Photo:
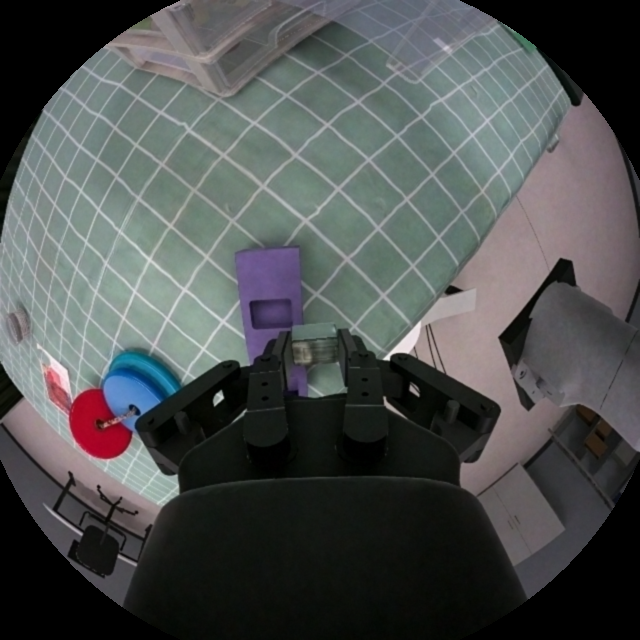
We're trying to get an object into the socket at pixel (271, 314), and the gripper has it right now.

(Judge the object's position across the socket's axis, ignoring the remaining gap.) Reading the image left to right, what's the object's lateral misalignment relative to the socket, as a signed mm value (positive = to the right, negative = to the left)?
+32.6 mm

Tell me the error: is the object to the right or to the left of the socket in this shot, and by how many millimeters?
To the right, 32.6 millimeters

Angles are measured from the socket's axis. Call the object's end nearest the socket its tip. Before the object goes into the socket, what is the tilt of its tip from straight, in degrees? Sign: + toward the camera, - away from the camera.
+11°

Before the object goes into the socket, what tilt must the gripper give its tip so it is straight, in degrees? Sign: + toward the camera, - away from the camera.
-11°

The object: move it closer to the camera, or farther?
Closer

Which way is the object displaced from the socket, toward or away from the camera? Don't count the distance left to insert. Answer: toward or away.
away

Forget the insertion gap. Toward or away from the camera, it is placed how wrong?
Too far away from the camera
